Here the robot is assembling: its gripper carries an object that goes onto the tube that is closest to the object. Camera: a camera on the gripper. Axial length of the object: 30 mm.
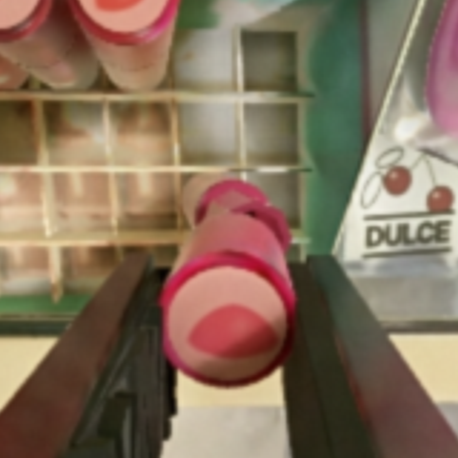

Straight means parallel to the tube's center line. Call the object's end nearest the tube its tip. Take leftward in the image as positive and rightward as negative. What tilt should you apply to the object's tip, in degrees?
8°
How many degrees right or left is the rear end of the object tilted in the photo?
8° left.
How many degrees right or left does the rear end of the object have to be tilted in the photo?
8° right.
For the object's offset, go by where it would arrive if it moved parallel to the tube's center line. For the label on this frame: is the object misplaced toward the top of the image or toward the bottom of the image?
Bottom
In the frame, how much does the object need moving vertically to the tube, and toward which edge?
3.6 mm, toward the top edge
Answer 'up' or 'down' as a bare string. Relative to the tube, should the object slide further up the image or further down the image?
up
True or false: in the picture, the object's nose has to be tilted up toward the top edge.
False
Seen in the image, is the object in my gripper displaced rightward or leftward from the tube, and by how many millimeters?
Leftward, 4.6 mm
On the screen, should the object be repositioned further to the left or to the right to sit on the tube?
It should be repositioned further to the right.
